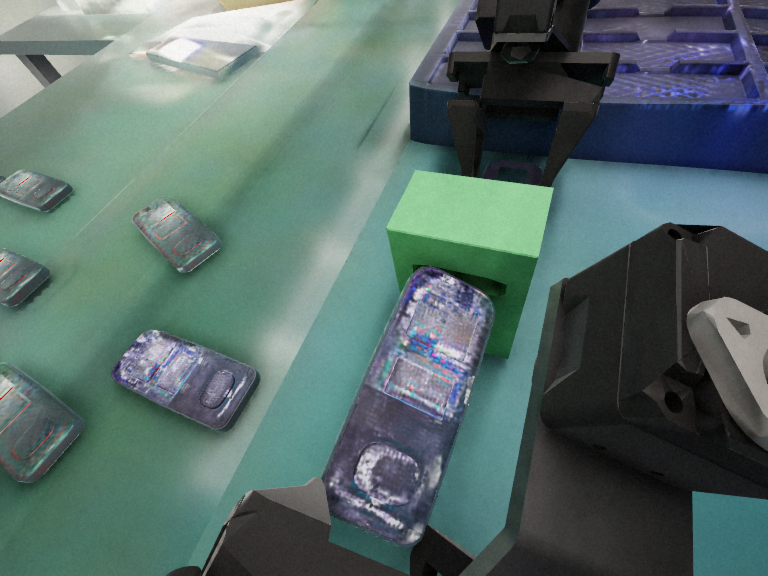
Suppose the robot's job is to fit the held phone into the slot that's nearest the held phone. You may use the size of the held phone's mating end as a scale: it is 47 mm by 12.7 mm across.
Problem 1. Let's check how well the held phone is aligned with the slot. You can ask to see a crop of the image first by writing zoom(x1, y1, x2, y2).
zoom(180, 170, 560, 550)
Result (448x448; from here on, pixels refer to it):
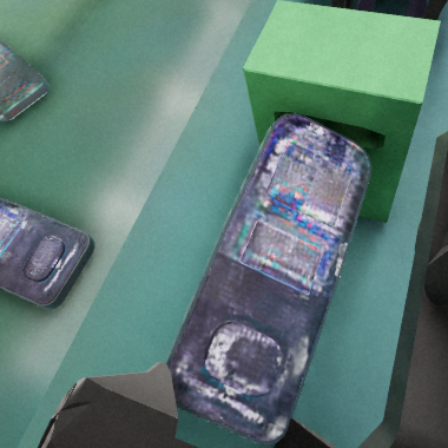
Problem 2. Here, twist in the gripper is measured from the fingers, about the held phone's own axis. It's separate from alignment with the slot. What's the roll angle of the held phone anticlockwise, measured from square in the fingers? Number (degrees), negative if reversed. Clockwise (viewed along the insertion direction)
-0.3
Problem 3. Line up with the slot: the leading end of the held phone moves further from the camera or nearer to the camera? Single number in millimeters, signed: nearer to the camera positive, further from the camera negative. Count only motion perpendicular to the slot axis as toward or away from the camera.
0
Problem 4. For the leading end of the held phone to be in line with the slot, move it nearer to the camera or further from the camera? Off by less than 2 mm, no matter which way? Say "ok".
ok
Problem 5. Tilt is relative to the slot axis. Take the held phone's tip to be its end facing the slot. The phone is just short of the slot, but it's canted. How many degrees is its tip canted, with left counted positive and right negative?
-1.7°
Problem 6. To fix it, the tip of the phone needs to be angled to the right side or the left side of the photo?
It needs to be angled to the left side.
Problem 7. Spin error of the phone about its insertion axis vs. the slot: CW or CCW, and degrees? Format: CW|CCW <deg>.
CW 26.1
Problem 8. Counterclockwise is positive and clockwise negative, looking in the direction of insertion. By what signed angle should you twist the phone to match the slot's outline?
+26.1°
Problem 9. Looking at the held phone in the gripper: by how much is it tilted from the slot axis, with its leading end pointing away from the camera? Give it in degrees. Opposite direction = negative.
-6.7
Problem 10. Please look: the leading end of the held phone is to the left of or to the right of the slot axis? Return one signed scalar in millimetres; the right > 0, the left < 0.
0
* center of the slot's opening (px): (327, 129)
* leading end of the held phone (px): (326, 131)
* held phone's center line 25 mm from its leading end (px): (306, 182)
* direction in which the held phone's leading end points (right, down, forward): [0.39, -0.84, 0.37]
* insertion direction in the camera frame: [0.37, -0.79, 0.48]
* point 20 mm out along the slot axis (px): (314, 167)
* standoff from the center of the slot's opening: 2 mm
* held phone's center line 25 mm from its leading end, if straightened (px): (309, 180)
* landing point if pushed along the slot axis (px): (327, 128)
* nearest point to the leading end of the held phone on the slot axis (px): (326, 132)
